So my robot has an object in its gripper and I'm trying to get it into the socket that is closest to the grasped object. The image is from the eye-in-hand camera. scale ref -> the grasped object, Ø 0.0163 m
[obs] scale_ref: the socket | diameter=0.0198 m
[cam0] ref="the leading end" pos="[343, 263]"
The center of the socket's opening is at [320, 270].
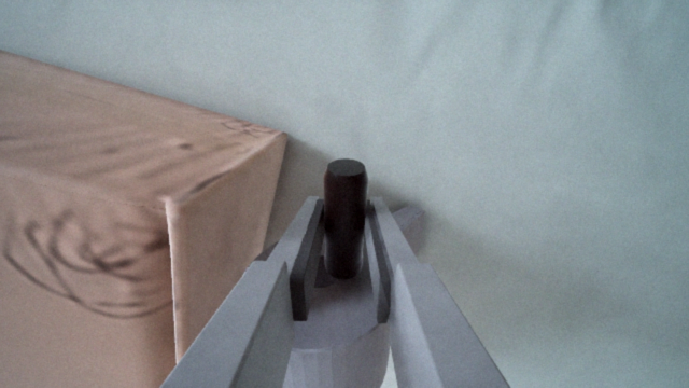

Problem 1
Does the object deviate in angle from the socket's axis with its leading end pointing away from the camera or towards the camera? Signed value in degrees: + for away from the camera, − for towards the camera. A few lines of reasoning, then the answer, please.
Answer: Leading end at [343, 263]
30 mm back along its center line: [345, 209]
If it were straight, that would be at [343, 201]
The difference has a component of 6.9 px towards the camera
At about 1.17 px/mm, that's 6.9 / 1.17 = 5.9 mm
Its rear end leans asin(5.9 / 30) = 11° that way, so its leading end points away from the camera
Final answer: 11
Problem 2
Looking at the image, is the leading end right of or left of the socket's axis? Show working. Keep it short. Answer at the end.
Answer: Leading end at [343, 263], socket at [320, 270]
Gap along the axis ≈ 3.9 mm
Pushed straight in, it lands at [343, 270]
Its miss has a component of 22.8 px right
Scale that way ≈ 2.24 px/mm
Offset = 22.8 / 2.24 = 10.2 mm
Final answer: Right
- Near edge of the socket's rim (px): [319, 288]
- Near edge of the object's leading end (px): [344, 279]
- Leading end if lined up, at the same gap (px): [320, 263]
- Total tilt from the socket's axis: 11°
